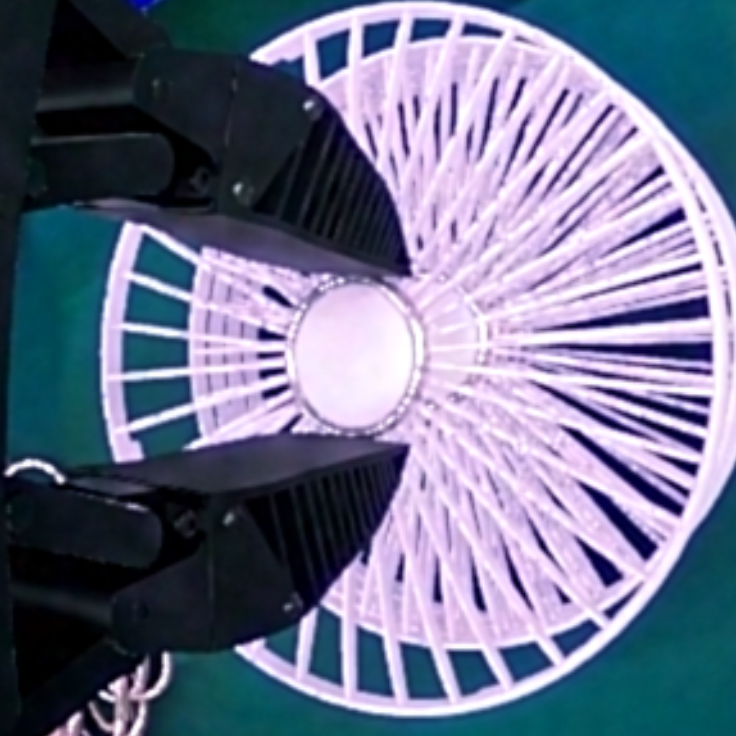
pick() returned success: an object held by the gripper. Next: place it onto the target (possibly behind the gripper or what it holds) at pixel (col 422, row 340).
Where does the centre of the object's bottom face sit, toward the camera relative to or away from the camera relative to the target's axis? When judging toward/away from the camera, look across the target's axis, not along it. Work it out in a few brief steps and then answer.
Leading end at (380,357), target at (422,340)
Gap along the axis ≈ 22.9 mm
Pushed straight on, it lands at (429,358)
Its miss has a component of 7.0 px toward the camera
Scale that way ≈ 4.04 px/mm
Offset = 7.0 / 4.04 = 1.7 mm
Final answer: toward
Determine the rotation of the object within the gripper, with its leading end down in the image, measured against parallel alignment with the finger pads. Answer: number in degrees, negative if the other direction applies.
0
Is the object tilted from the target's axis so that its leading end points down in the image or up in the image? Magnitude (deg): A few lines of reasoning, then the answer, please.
Leading end at (380,357)
10 mm back along its center line: (355,356)
If it were straight, that would be at (356,356)
The difference has a component of 0.5 px up in the image
At about 5.3 px/mm, that's 0.5 / 5.3 = 0.1 mm
Its back end leans asin(0.1 / 10) = 1° that way, so its leading end points down in the image
Final answer: down, 1°
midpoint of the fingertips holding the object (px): (351,356)
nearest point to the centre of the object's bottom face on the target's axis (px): (373,337)
